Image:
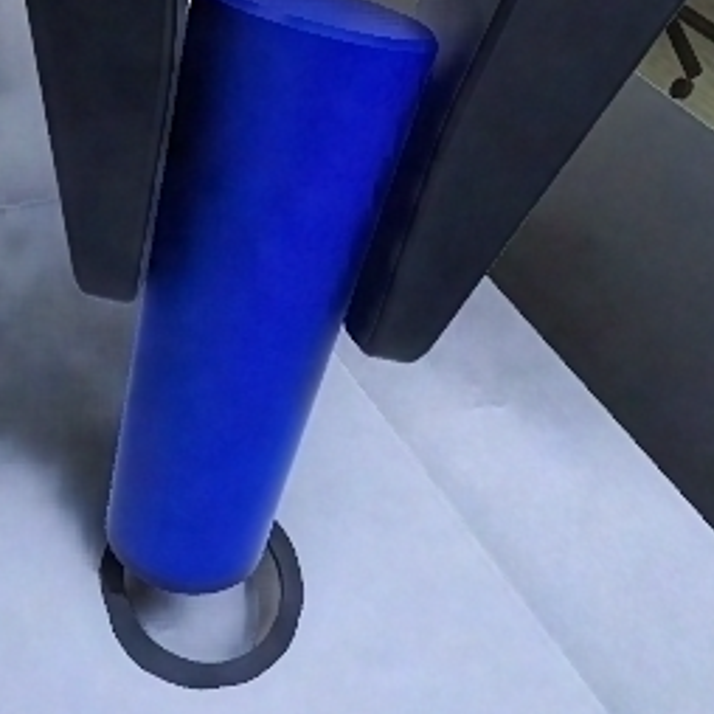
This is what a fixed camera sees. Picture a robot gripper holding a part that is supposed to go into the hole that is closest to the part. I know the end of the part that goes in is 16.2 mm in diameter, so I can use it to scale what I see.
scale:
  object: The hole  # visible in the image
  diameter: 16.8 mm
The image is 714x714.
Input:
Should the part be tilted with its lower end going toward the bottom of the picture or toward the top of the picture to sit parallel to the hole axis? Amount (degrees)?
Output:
18 degrees up
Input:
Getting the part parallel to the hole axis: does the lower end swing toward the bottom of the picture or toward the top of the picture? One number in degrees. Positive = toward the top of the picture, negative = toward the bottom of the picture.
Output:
18
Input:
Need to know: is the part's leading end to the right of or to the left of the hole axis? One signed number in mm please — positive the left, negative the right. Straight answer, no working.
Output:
3
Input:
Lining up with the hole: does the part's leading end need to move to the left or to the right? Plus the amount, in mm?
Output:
3 mm right
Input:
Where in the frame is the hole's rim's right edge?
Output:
[283, 586]
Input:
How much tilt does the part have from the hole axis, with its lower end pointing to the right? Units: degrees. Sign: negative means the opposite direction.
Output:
4
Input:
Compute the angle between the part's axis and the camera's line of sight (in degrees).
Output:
43
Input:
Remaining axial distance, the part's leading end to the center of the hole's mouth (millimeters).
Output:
4 mm
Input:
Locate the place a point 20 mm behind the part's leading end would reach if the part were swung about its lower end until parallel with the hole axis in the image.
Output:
[242, 435]
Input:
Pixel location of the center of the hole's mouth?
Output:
[206, 577]
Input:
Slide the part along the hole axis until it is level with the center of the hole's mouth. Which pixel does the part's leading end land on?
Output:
[176, 547]
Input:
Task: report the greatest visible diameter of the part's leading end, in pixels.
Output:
159
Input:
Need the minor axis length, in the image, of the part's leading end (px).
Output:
118
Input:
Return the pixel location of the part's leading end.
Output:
[185, 532]
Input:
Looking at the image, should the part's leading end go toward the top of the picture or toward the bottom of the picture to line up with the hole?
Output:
down
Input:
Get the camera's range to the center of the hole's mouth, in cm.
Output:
8.1 cm
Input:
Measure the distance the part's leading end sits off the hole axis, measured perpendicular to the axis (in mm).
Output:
4
